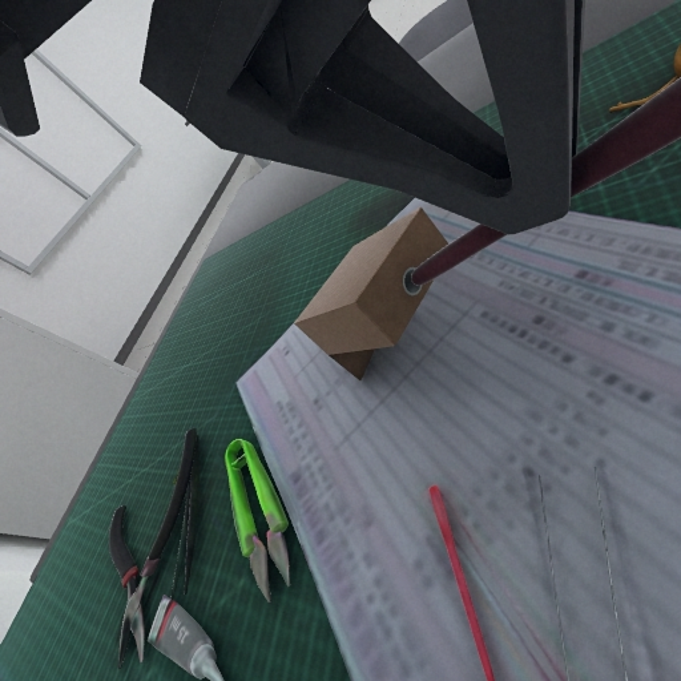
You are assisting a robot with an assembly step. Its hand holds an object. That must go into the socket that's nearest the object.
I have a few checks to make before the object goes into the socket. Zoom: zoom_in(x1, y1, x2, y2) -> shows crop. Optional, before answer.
zoom_in(360, 200, 500, 340)
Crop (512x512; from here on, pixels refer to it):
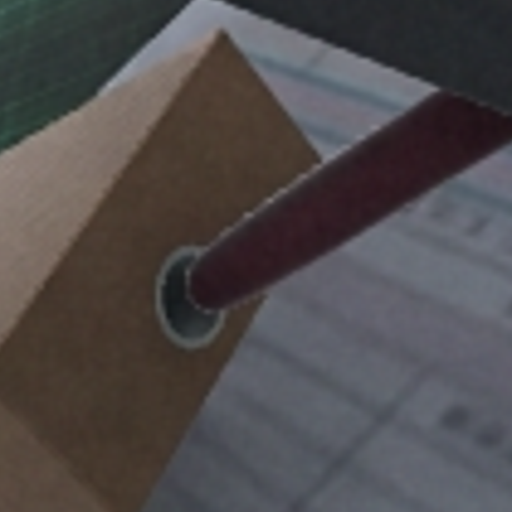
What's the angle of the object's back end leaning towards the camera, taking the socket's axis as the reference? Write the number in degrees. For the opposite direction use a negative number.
8
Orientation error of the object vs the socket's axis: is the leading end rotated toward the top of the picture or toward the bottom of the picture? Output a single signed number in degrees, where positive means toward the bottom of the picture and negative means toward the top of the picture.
9
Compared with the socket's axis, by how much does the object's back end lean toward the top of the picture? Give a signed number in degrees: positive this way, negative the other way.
9
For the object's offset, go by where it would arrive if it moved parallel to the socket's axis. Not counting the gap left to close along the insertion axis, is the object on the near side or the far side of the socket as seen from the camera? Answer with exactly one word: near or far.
near
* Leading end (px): [201, 288]
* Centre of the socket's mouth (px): [192, 296]
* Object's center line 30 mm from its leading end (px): [397, 163]
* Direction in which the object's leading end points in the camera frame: [-0.36, 0.20, 0.91]
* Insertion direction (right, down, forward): [-0.53, 0.10, 0.84]
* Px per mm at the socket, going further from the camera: 6.3
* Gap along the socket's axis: 4.3 mm
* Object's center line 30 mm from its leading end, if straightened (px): [447, 203]
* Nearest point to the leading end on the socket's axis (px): [220, 287]
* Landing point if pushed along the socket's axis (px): [174, 298]
